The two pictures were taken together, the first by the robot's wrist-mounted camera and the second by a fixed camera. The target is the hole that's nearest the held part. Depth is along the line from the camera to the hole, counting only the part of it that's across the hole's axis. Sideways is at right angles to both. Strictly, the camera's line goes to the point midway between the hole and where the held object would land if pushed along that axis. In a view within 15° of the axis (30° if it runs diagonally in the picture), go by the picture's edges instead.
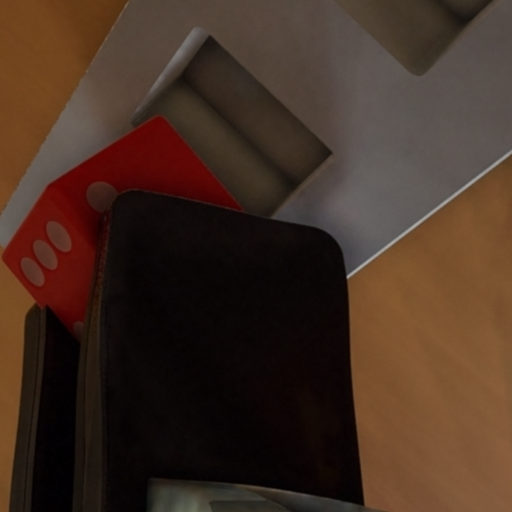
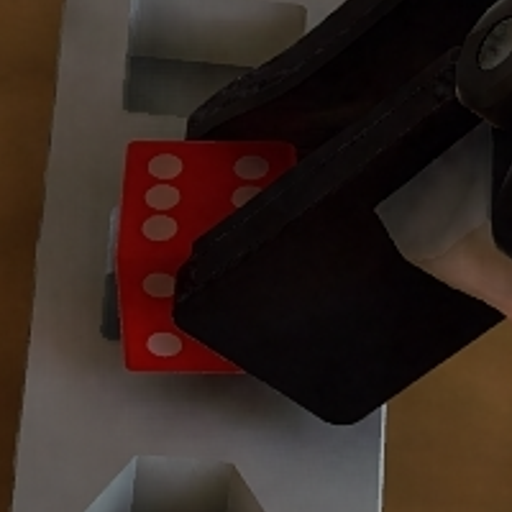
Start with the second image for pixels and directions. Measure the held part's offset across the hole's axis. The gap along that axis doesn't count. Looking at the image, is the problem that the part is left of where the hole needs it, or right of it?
It's right of it.

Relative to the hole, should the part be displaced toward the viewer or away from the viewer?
Away from the viewer

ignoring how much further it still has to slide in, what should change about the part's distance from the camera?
make it farther

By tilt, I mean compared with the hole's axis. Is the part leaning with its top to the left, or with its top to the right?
Top to the left

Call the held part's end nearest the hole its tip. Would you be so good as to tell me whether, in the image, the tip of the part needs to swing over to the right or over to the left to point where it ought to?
It needs to swing 7° over to the left.
